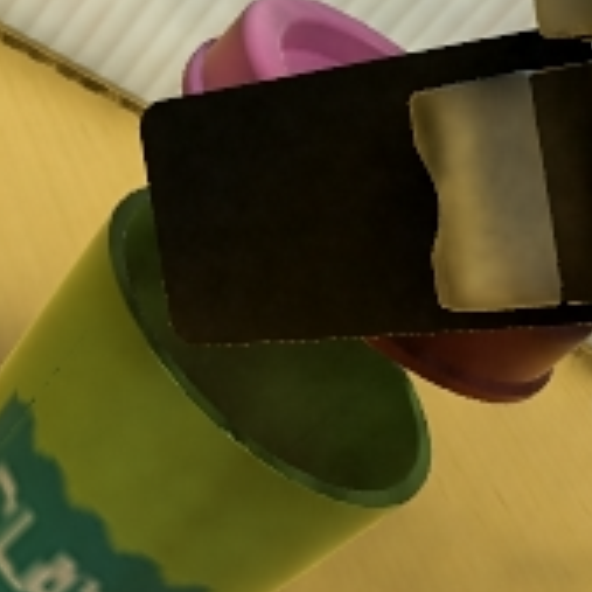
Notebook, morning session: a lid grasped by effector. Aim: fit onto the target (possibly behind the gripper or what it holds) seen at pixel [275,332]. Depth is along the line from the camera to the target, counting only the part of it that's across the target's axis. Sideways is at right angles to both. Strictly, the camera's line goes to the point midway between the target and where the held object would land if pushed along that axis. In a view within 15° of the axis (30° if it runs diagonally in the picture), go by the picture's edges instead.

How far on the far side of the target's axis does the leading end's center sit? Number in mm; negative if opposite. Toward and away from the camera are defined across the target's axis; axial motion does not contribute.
0
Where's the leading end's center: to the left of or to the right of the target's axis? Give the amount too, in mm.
left, 2 mm
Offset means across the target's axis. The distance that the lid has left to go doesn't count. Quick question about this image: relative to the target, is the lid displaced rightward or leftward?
It's displaced leftward.
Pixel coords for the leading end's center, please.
[367, 210]
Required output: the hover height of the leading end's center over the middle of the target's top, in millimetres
18 mm
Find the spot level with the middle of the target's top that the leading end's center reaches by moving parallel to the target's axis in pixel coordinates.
[261, 317]
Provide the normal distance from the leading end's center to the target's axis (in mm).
2 mm
